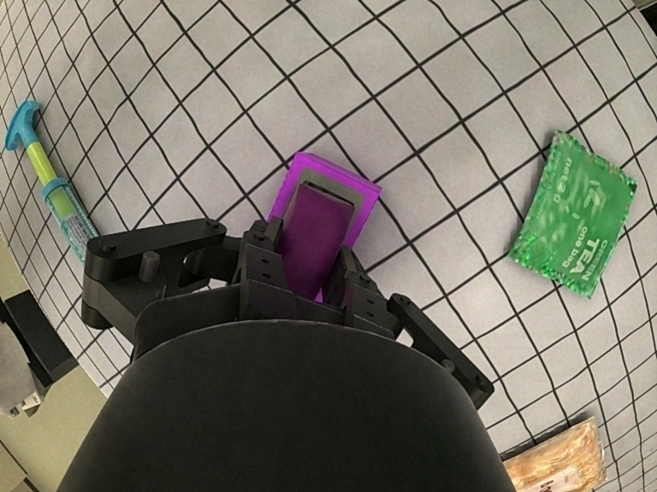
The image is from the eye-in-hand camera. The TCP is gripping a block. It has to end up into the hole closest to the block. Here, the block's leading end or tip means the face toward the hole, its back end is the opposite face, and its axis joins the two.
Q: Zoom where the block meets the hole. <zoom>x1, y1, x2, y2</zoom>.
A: <zoom>200, 150, 400, 350</zoom>
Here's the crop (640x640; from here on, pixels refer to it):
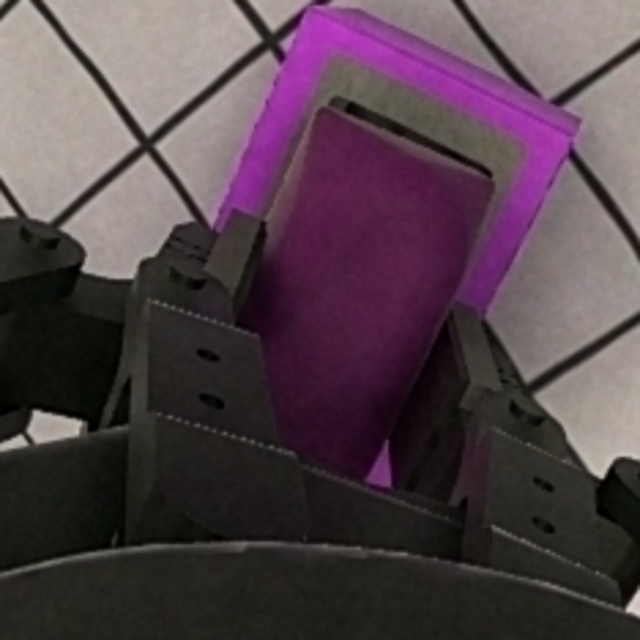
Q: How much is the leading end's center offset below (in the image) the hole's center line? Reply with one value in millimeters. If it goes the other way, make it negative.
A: -1
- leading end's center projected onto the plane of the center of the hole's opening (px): [344, 284]
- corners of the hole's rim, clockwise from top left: [334, 91], [499, 173], [350, 470], [202, 391]
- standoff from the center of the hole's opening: 12 mm
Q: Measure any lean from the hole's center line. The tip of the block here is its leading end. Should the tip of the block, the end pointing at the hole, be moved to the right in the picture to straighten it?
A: Yes
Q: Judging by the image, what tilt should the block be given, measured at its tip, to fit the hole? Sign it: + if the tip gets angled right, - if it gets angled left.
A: 16°
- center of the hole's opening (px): [341, 288]
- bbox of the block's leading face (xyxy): [182, 99, 483, 482]
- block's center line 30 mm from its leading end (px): [332, 349]
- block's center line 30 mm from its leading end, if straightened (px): [278, 348]
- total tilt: 16°
